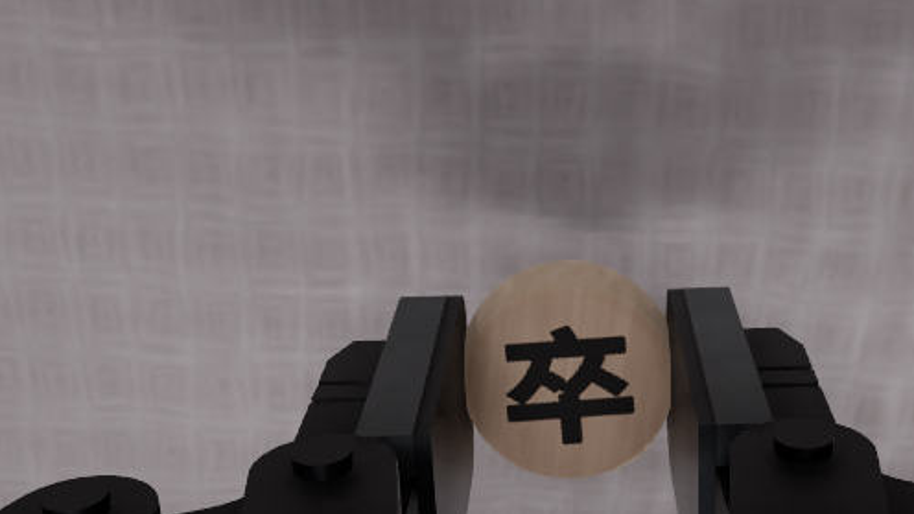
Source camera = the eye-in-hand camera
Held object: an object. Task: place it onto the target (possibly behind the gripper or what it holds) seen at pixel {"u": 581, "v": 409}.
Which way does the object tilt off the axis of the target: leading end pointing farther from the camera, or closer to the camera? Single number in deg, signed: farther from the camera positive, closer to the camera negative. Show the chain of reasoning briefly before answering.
Leading end at [568, 352]
10 mm back along its center line: [568, 383]
If it were straight, that would be at [567, 398]
The difference has a component of 13.7 px closer to the camera
At about 7.73 px/mm, that's 13.7 / 7.73 = 1.8 mm
Its rear end leans asin(1.8 / 10) = 10° that way, so its leading end points farther from the camera
So: 10
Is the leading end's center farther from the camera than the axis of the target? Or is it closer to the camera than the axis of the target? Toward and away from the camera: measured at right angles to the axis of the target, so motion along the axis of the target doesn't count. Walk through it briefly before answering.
Leading end at [568, 352], target at [581, 409]
Gap along the axis ≈ 18.9 mm
Pushed straight on, it lands at [570, 278]
Its miss has a component of 130.5 px closer to the camera
Scale that way ≈ 6.58 px/mm
Offset = 130.5 / 6.58 = 19.8 mm
So: closer
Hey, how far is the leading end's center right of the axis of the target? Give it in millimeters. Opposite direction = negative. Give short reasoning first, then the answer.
Leading end at [568, 352], target at [581, 409]
Gap along the axis ≈ 18.9 mm
Pushed straight on, it lands at [570, 278]
Its miss has a component of 12.7 px left
Scale that way ≈ 7.6 px/mm
Offset = 12.7 / 7.6 = 1.7 mm
So: -1.7
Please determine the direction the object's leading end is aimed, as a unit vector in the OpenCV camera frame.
[-0.03, -0.31, 0.95]
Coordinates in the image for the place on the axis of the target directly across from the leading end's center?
[580, 491]
